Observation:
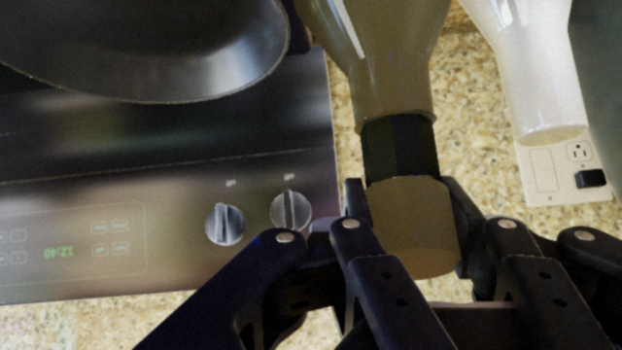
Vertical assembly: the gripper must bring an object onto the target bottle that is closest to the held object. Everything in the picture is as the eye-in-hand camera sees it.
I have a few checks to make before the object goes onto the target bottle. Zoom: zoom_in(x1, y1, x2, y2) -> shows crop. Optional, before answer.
zoom_in(340, 140, 490, 290)
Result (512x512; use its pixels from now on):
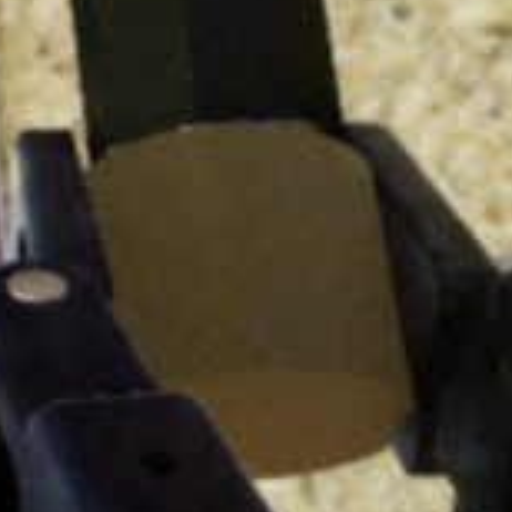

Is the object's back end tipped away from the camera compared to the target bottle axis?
no

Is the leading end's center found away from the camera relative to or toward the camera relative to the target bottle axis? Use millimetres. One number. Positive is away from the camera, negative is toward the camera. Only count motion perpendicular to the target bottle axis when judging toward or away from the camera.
0.6

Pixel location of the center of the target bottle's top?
[213, 152]

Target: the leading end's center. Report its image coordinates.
[214, 197]

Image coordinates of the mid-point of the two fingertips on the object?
[192, 200]

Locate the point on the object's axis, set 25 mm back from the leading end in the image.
[243, 426]

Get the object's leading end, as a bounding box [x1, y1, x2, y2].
[62, 118, 372, 263]

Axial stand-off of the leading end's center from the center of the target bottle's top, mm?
4.6 mm

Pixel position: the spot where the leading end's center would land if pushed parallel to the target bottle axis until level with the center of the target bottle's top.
[209, 154]

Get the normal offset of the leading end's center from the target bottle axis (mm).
0.8 mm
